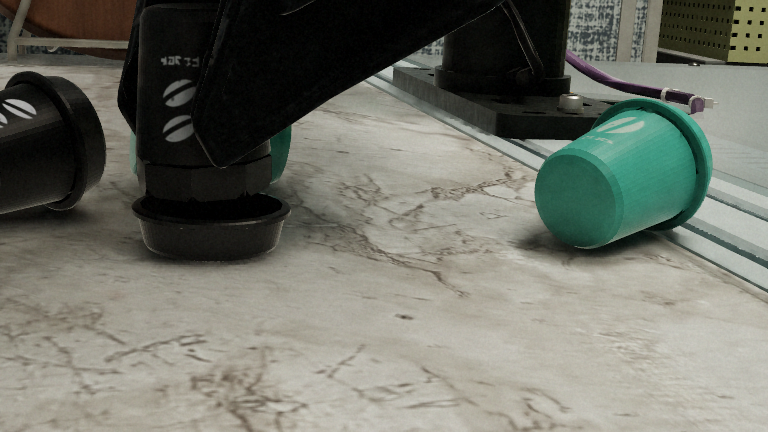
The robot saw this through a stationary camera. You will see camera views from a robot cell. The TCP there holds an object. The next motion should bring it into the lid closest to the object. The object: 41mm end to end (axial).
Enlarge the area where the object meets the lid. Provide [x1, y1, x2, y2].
[30, 0, 350, 320]
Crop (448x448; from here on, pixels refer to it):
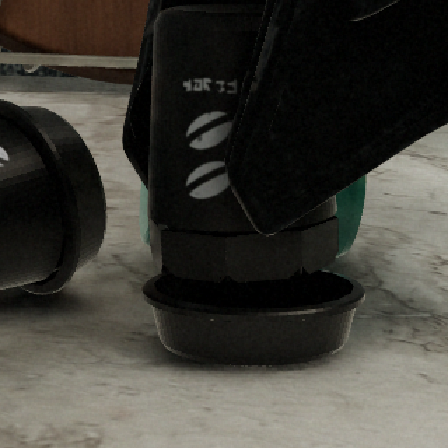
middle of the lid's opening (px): (255, 285)
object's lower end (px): (244, 259)
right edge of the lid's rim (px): (353, 286)
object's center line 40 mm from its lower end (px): (235, 14)
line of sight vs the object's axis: 76°
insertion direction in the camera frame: [-0.05, 0.97, 0.23]
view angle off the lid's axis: 77°
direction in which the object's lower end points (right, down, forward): [-0.01, 0.96, 0.27]
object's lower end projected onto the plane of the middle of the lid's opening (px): (244, 282)
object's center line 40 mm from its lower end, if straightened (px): (246, 14)

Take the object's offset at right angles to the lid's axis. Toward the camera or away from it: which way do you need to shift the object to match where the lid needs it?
Toward

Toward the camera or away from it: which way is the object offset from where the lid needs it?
Away

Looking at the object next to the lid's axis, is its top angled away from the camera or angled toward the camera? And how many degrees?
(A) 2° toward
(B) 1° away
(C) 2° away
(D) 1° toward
A

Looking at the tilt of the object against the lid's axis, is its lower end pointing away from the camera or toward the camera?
away

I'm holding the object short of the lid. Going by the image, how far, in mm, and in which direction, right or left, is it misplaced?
1.8 mm, left

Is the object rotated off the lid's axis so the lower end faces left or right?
right

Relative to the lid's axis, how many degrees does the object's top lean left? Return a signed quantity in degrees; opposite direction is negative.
3
